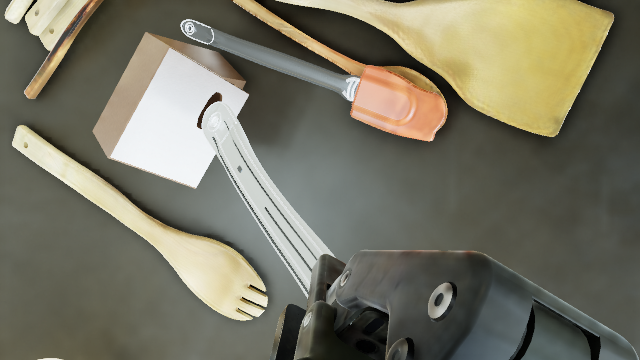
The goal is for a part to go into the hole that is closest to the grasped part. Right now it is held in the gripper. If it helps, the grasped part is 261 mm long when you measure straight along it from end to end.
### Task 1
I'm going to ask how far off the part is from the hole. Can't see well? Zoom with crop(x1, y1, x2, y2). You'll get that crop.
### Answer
crop(140, 70, 280, 210)
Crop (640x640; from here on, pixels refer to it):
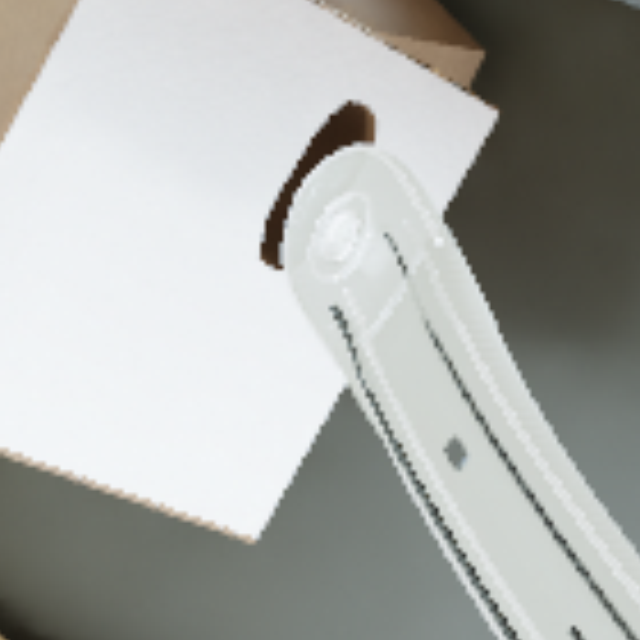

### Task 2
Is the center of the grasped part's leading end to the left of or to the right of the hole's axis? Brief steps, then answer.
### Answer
Leading end at (317, 183), hole at (317, 186)
Gap along the axis ≈ 6.3 mm
Pushed straight in, it lands at (299, 169)
Its miss has a component of 15.6 px to the left
Scale that way ≈ 7.23 px/mm
Offset = 15.6 / 7.23 = 2.2 mm
So: Left

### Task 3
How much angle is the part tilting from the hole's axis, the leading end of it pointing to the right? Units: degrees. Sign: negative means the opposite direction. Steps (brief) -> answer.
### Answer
Leading end at (317, 183)
50 mm back along its center line: (452, 393)
If it were straight, that would be at (485, 315)
The difference has a component of 37.6 px to the left
At about 8.25 px/mm, that's 37.6 / 8.25 = 4.6 mm
Its tail end leans asin(4.6 / 50) = 5° that way, so its leading end points to the right
So: 5

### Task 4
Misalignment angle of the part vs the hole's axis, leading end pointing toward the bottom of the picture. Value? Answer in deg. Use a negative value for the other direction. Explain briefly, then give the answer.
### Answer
Leading end at (317, 183)
50 mm back along its center line: (452, 393)
If it were straight, that would be at (485, 315)
The difference has a component of 71.0 px toward the bottom of the picture
At about 7.91 px/mm, that's 71.0 / 7.91 = 9.0 mm
Its tail end leans asin(9.0 / 50) = 10° that way, so its leading end points toward the top of the picture
So: -10

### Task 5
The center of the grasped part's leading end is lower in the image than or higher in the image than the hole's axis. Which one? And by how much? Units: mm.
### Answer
Higher, 2.9 mm
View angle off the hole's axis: 28°
